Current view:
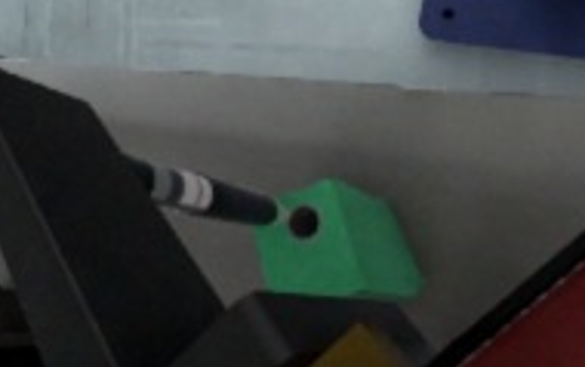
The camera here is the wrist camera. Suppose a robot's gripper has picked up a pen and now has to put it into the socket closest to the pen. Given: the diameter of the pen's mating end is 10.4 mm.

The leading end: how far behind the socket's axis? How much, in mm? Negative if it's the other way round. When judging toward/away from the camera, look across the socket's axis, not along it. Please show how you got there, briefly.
Leading end at (286, 216), socket at (303, 222)
Gap along the axis ≈ 19.3 mm
Pushed straight in, it lands at (311, 224)
Its miss has a component of 8.5 px toward the viewer
Scale that way ≈ 2.61 px/mm
Offset = 8.5 / 2.61 = 3.3 mm
Answer: -3.3
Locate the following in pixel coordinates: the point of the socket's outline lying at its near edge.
(318, 227)
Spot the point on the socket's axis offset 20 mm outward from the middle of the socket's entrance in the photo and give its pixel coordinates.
(277, 214)
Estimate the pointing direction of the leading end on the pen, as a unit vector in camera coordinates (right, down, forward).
[0.56, 0.25, 0.79]
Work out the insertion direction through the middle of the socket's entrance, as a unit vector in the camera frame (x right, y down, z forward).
[0.57, 0.29, 0.77]
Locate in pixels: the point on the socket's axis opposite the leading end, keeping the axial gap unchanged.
(278, 214)
